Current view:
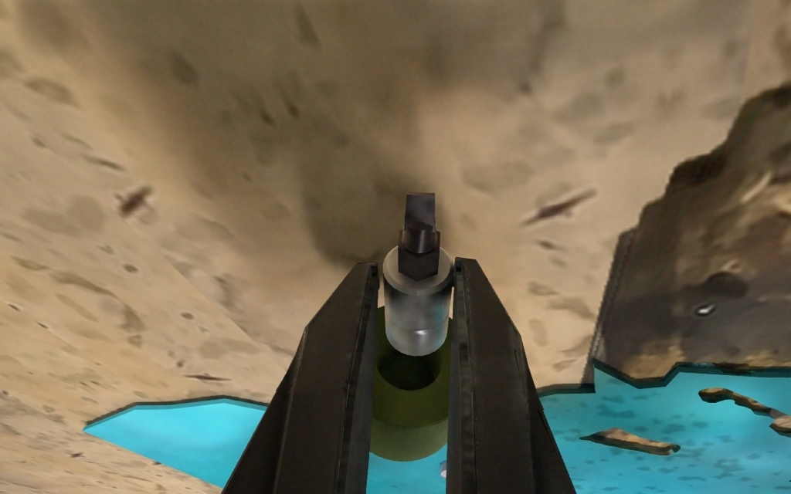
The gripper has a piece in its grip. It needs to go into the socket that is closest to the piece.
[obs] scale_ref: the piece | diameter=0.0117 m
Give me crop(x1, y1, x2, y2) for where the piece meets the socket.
crop(330, 64, 760, 494)
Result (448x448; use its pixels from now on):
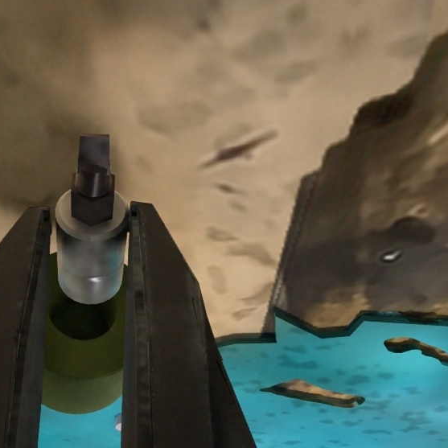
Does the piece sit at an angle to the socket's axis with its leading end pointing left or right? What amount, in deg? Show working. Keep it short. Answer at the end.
Leading end at [90, 277]
30 mm back along its center line: [94, 161]
If it were straight, that would be at [110, 166]
The difference has a component of 16.7 px left
At about 7.04 px/mm, that's 16.7 / 7.04 = 2.4 mm
Its back end leans asin(2.4 / 30) = 5° that way, so its leading end points right
=> 5 deg right
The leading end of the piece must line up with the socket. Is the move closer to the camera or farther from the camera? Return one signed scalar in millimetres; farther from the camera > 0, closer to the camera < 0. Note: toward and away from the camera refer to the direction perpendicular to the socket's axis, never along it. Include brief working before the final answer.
Leading end at [90, 277], socket at [82, 307]
Gap along the axis ≈ 20.8 mm
Pushed straight in, it lands at [80, 328]
Its miss has a component of 21.1 px closer to the camera
Scale that way ≈ 4.18 px/mm
Offset = 21.1 / 4.18 = 5.0 mm
=> 5.0
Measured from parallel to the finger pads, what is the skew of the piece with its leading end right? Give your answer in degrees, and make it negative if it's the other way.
0
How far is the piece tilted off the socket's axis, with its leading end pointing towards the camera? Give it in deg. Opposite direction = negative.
1
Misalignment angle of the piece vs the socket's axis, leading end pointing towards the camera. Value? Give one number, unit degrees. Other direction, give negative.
1
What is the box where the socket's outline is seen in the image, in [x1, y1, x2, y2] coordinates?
[47, 277, 116, 339]
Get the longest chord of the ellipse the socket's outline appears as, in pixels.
70
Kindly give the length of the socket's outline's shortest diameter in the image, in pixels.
62
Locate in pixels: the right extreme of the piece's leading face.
[121, 282]
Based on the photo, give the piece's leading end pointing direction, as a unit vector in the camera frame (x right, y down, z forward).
[0.01, 0.67, 0.74]
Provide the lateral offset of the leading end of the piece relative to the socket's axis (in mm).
5.1
